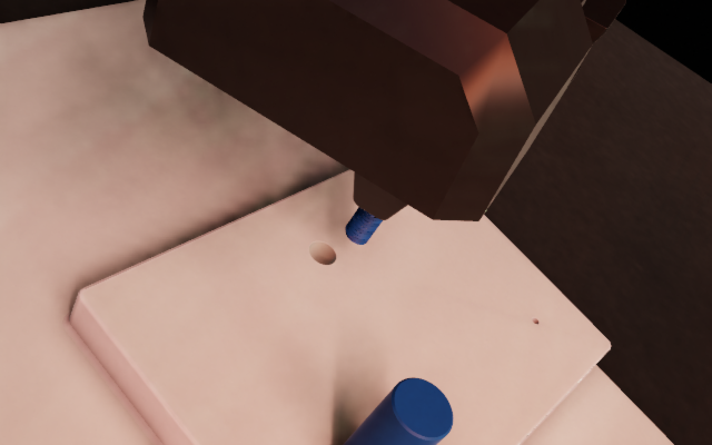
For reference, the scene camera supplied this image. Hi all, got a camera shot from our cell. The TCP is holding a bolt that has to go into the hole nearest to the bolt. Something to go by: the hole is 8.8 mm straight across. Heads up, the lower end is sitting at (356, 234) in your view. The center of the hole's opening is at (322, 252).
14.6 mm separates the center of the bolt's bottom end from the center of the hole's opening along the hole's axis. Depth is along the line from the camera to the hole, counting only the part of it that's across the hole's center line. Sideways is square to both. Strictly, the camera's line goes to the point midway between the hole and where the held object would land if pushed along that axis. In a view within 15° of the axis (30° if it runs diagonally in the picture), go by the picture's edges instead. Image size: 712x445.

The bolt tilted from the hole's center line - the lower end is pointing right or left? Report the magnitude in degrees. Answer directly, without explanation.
1 degree left
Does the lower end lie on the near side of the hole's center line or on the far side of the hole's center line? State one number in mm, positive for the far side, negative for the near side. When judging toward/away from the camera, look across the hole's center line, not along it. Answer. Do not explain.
-0.3
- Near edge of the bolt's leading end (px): (351, 241)
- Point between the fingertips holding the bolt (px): (384, 200)
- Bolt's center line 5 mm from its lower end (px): (363, 223)
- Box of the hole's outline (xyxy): [309, 241, 336, 264]
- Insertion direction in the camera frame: [-0.42, 0.63, 0.66]
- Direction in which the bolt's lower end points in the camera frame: [-0.43, 0.61, 0.67]
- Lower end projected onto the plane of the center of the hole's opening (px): (337, 262)
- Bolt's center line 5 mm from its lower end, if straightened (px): (363, 223)
